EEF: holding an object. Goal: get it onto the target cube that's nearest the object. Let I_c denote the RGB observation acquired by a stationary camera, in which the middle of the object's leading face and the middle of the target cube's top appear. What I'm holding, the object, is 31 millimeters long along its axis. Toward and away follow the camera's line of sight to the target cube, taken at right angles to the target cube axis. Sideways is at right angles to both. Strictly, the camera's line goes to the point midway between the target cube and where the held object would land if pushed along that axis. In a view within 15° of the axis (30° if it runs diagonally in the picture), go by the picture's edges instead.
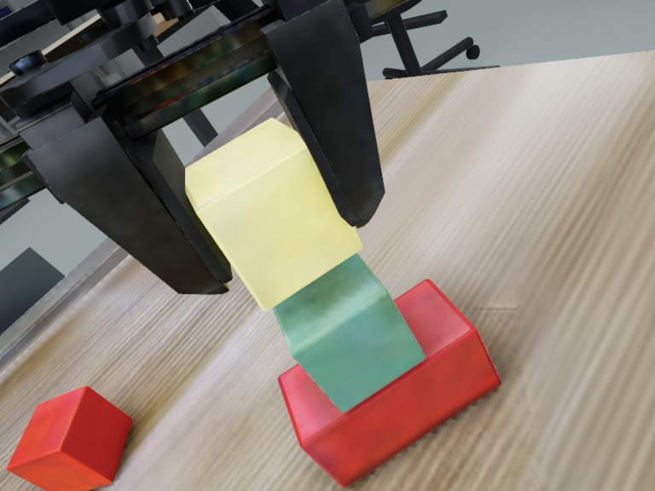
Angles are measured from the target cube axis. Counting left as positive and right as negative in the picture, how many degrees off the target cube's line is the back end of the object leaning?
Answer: -5°
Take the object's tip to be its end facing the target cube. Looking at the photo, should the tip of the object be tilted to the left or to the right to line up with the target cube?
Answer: To the right.
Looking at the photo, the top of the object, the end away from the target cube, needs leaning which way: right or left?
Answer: left
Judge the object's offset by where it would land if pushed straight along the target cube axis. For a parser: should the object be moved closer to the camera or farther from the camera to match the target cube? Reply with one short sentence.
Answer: It should be moved closer to the camera.
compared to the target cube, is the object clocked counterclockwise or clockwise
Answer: counterclockwise
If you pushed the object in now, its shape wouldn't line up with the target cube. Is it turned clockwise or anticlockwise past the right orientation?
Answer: It's turned anticlockwise past it.
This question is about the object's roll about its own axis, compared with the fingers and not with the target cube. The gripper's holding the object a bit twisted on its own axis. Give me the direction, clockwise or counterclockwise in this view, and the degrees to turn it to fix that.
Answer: Clockwise, 10°
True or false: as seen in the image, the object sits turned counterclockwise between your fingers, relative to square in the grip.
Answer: True
